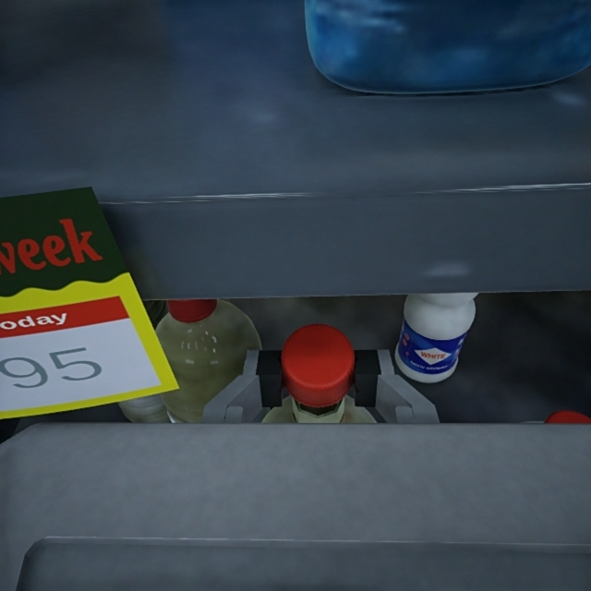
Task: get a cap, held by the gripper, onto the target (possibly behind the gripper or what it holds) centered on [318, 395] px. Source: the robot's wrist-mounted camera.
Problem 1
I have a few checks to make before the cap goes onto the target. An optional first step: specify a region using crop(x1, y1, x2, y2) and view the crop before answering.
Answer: crop(220, 300, 410, 490)
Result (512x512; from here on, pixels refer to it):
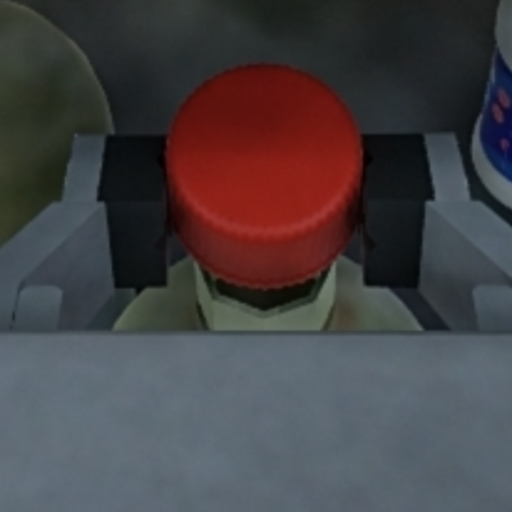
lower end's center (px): (264, 195)
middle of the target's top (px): (265, 255)
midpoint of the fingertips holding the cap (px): (263, 159)
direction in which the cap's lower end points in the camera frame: [0.05, 0.54, 0.84]
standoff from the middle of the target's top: 27.6 mm
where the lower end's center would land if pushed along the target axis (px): (265, 288)
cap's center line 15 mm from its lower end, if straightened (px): (263, 137)
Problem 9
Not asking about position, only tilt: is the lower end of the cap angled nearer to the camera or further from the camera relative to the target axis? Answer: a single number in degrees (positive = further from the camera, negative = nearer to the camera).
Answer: 13.1
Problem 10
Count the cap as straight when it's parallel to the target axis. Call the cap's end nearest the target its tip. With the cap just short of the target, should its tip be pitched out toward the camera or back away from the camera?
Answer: Out toward the camera
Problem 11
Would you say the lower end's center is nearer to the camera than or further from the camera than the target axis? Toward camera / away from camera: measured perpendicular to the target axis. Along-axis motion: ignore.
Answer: nearer
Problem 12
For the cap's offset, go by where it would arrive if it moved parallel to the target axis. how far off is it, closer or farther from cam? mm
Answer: closer, 6.7 mm
